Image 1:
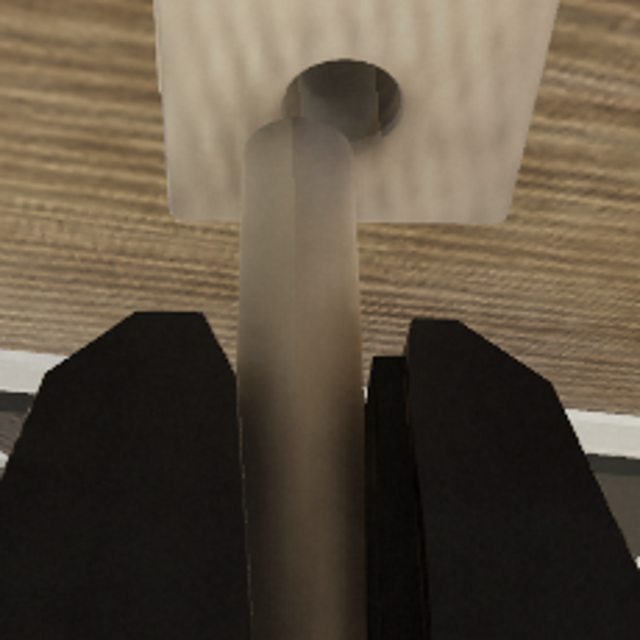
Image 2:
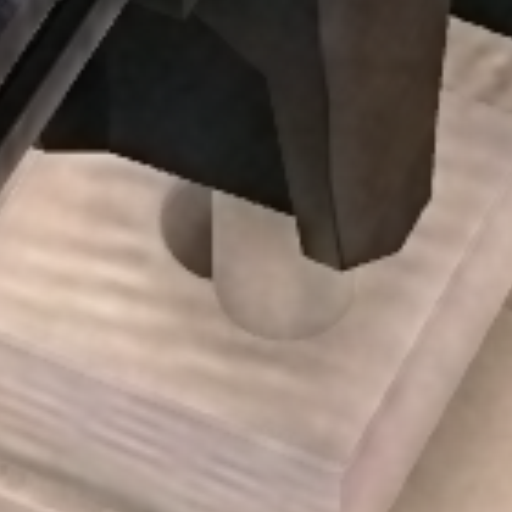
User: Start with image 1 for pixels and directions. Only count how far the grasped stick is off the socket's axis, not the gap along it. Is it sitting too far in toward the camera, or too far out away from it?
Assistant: Too far out away from it
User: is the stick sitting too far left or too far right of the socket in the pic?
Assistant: too far left
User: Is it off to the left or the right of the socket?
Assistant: left
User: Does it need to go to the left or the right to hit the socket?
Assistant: right
